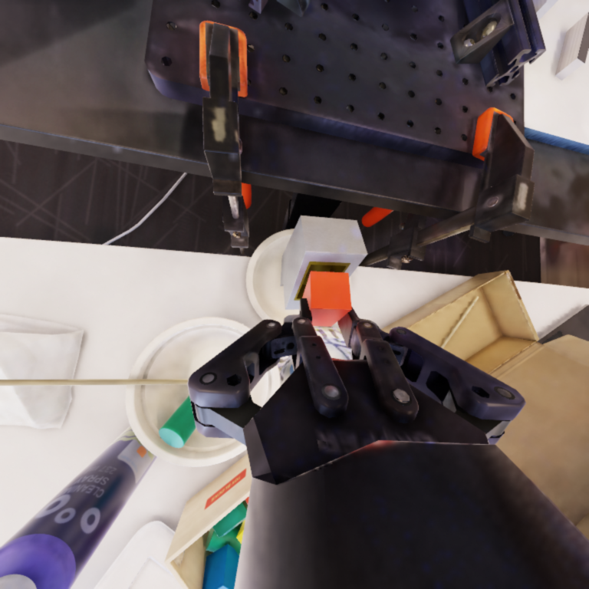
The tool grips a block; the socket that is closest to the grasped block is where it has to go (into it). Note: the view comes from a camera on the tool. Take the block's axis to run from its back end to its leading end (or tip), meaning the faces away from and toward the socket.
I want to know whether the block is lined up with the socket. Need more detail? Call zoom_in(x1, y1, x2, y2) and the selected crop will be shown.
zoom_in(250, 230, 360, 340)
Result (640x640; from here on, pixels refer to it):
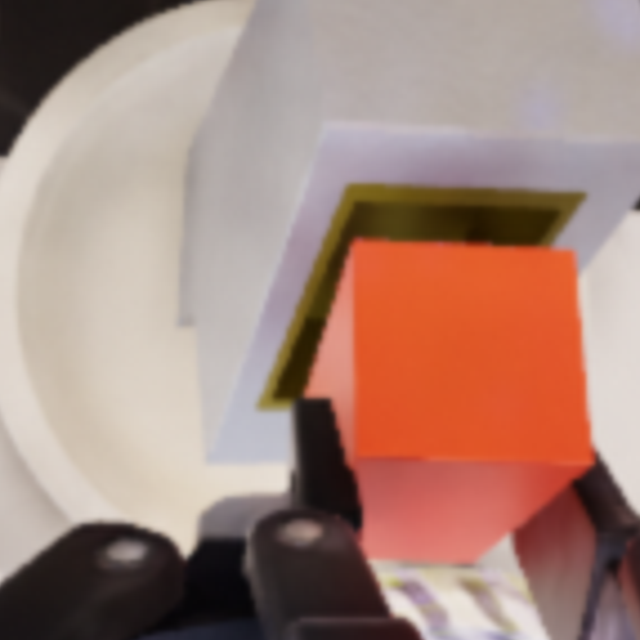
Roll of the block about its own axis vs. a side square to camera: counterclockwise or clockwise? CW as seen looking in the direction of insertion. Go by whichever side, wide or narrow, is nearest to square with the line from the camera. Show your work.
Across its leading end, its midline runs from (324, 328) to (513, 335)
Square to the camera, that would run from (324, 335) to (516, 327)
So it's rolled about 12° clockwise
Answer: Clockwise
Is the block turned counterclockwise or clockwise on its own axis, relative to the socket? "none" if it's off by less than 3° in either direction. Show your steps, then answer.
Across its leading end, its midline runs from (324, 328) to (513, 335)
Matched to the socket, that would run from (326, 323) to (509, 339)
So it's rolled about 7° counterclockwise
Answer: Counterclockwise
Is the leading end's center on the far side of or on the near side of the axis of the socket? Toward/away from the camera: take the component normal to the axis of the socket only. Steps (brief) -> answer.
Leading end at (419, 331), socket at (398, 316)
Gap along the axis ≈ 7.8 mm
Pushed straight in, it lands at (411, 287)
Its miss has a component of 26.2 px to the near side
Scale that way ≈ 3.12 px/mm
Offset = 26.2 / 3.12 = 8.4 mm
Answer: Near side
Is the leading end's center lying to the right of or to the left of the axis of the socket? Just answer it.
Right
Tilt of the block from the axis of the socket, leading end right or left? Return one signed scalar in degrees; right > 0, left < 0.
7
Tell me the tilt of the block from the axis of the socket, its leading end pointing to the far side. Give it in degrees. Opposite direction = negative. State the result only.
-5
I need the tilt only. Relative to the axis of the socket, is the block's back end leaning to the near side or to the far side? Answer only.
Far side
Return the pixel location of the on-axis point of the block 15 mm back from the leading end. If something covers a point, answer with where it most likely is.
(422, 425)
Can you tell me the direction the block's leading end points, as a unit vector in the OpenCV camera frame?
[0.01, -0.94, 0.35]
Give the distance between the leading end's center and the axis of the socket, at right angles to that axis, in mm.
8.8 mm
